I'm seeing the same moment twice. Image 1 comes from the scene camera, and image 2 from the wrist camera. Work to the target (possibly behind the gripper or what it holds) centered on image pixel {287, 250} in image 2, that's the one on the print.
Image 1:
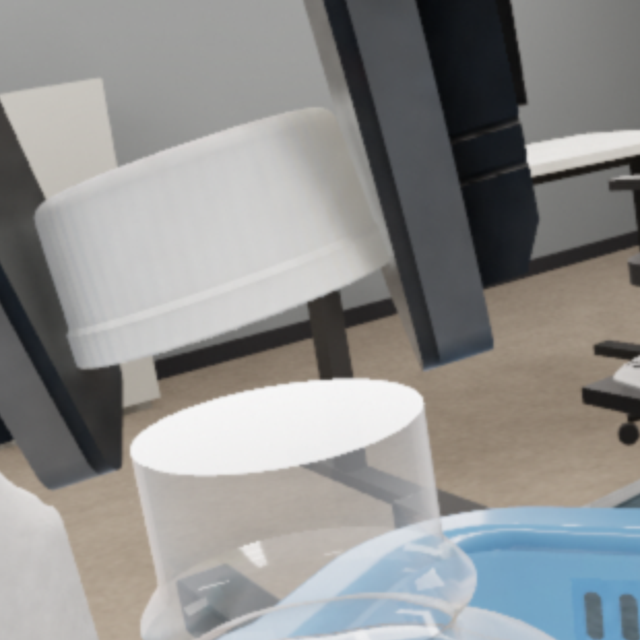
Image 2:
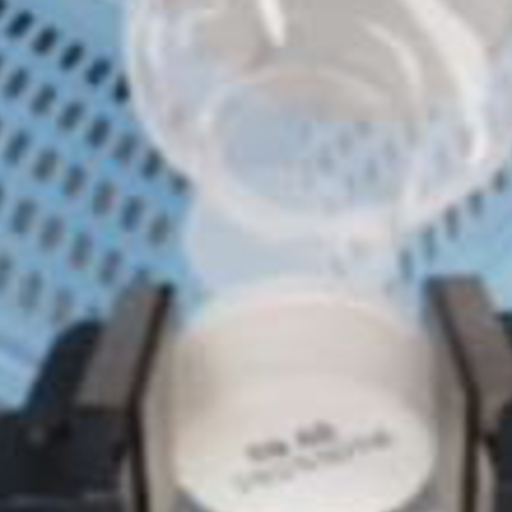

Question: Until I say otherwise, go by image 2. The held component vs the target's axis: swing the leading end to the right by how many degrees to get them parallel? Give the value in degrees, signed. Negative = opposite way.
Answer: +9.8
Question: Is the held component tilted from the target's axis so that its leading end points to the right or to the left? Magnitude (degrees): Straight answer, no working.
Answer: 9.8° left
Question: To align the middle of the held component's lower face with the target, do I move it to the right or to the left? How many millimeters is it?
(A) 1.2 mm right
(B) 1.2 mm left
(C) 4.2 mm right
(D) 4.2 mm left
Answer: D
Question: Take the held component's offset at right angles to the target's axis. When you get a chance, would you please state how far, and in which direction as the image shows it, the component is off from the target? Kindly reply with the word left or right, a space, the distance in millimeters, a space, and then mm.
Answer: right 4.2 mm
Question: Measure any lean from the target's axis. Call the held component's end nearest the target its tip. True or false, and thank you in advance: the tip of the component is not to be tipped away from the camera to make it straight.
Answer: False
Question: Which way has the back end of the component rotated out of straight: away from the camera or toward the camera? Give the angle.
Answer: Away from the camera, 1.9°
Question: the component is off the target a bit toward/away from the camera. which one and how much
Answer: away, 9.7 mm
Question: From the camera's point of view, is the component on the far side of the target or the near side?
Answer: The far side
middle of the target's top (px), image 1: (276, 421)
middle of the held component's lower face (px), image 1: (234, 310)
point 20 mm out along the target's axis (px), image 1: (234, 184)
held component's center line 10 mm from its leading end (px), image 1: (198, 207)
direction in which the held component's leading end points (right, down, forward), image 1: [0.32, 0.94, 0.10]
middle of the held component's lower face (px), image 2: (301, 364)
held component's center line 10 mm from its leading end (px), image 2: (303, 431)
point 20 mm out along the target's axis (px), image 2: (260, 375)
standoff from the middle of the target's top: 8.2 mm
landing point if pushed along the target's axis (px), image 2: (310, 315)
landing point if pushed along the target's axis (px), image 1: (249, 395)
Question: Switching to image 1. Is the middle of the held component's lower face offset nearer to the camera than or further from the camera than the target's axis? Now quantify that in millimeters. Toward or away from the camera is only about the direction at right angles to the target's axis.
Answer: 10.4 mm further
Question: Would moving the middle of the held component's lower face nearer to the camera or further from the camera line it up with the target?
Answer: nearer
